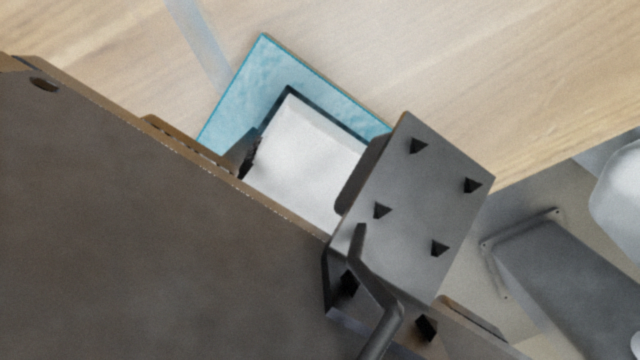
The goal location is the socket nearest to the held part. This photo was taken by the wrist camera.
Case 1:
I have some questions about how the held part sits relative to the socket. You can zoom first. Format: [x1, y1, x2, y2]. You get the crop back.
[160, 60, 430, 330]
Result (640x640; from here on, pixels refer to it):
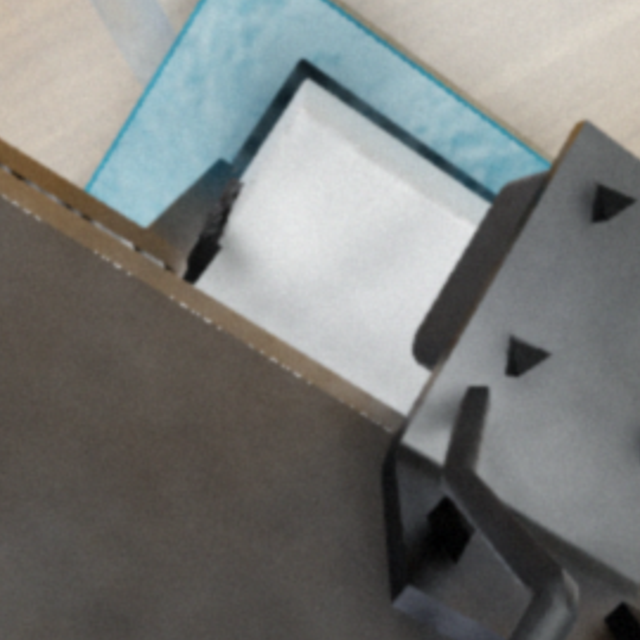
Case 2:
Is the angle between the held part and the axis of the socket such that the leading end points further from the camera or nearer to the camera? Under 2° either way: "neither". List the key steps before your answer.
Leading end at (344, 262)
50 mm back along its center line: (351, 333)
If it were straight, that would be at (346, 351)
The difference has a component of 17.6 px nearer to the camera
At about 4.58 px/mm, that's 17.6 / 4.58 = 3.8 mm
Its back end leans asin(3.8 / 50) = 4° that way, so its leading end points further from the camera
=> Further
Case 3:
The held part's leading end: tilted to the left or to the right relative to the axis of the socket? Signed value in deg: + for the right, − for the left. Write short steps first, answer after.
Leading end at (344, 262)
50 mm back along its center line: (351, 333)
If it were straight, that would be at (346, 351)
The difference has a component of 4.6 px to the right
At about 5.09 px/mm, that's 4.6 / 5.09 = 0.9 mm
Its back end leans asin(0.9 / 50) = 1° that way, so its leading end points to the left
=> -1
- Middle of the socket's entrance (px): (339, 249)
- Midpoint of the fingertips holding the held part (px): (352, 299)
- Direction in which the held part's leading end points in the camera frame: [-0.07, -0.30, 0.95]
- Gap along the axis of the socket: 8.8 mm
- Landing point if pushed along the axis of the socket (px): (343, 250)
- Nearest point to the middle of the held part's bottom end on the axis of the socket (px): (339, 261)
